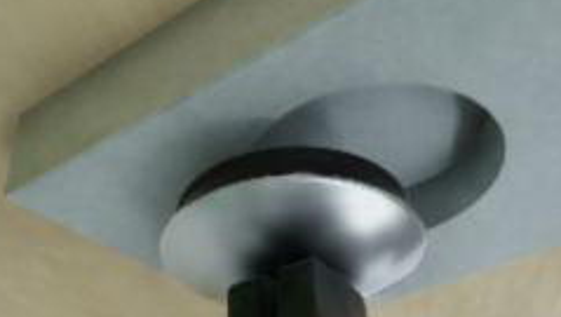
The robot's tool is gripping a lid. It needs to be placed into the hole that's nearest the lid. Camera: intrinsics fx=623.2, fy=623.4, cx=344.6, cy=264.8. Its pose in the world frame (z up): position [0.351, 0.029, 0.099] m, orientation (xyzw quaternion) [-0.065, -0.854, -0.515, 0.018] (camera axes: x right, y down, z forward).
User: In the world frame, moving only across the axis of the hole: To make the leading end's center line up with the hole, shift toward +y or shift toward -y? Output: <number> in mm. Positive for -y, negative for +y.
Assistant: -3
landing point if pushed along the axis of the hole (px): [291, 181]
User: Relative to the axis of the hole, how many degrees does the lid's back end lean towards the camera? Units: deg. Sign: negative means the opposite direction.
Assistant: 1
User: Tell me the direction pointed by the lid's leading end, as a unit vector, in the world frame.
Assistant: [-0.02, 0.01, -1.00]
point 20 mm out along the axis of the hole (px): [387, 260]
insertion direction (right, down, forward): [-0.10, -0.88, 0.47]
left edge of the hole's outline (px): [246, 191]
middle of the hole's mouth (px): [374, 177]
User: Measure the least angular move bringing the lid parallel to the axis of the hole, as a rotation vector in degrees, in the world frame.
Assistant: [-1, -1, 0]
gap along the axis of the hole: 10 mm
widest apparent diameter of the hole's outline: 264 px
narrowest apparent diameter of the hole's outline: 156 px
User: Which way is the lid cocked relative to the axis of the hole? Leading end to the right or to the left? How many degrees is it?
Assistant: right, 1°
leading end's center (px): [294, 220]
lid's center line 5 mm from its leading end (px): [295, 241]
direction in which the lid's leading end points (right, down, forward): [-0.08, -0.87, 0.48]
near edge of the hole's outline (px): [374, 83]
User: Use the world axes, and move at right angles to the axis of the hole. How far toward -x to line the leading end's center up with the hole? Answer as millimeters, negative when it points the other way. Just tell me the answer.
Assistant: 17
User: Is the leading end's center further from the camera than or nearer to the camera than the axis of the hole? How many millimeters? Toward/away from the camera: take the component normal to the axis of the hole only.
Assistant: nearer, 2 mm
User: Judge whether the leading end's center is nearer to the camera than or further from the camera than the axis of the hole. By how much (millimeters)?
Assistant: nearer, 2 mm
